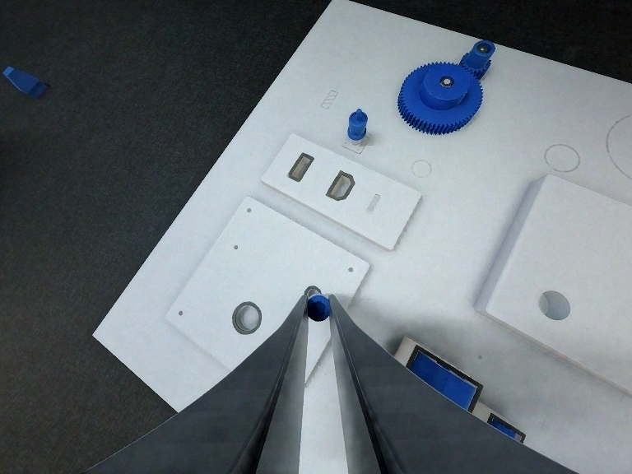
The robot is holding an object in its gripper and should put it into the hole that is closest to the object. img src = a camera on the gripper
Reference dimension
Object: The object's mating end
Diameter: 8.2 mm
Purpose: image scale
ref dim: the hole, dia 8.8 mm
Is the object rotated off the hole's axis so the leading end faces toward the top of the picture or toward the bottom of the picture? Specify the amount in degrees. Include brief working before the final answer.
Leading end at [318, 299]
20 mm back along its center line: [318, 305]
If it were straight, that would be at [315, 301]
The difference has a component of 3.3 px toward the bottom of the picture
At about 1.94 px/mm, that's 3.3 / 1.94 = 1.7 mm
Its tail end leans asin(1.7 / 20) = 5° that way, so its leading end points toward the top of the picture
Final answer: 5° up

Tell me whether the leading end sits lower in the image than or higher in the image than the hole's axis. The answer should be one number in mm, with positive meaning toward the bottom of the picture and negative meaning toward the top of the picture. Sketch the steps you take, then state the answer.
Leading end at [318, 299], hole at [312, 295]
Gap along the axis ≈ 12.9 mm
Pushed straight in, it lands at [320, 297]
Its miss has a component of 2.6 px toward the bottom of the picture
Scale that way ≈ 1.5 px/mm
Offset = 2.6 / 1.5 = 1.7 mm
Final answer: 1.7

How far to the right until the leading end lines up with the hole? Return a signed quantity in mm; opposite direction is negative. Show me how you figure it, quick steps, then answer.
Leading end at [318, 299], hole at [312, 295]
Gap along the axis ≈ 12.9 mm
Pushed straight in, it lands at [320, 297]
Its miss has a component of 7.5 px to the right
Scale that way ≈ 1.43 px/mm
Offset = 7.5 / 1.43 = 5.2 mm
Final answer: -5.2

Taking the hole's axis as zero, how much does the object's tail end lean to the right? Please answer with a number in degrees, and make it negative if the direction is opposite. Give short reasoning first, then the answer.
Leading end at [318, 299]
20 mm back along its center line: [318, 305]
If it were straight, that would be at [315, 301]
The difference has a component of 3.4 px to the right
At about 1.84 px/mm, that's 3.4 / 1.84 = 1.8 mm
Its tail end leans asin(1.8 / 20) = 5° that way, so its leading end points to the left
Final answer: 5

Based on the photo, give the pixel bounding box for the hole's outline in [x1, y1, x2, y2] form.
[306, 288, 319, 301]

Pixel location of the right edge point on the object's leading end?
[325, 299]

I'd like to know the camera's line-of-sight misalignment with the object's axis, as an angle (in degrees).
9

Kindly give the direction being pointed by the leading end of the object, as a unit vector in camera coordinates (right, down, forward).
[0.02, 0.13, 0.99]
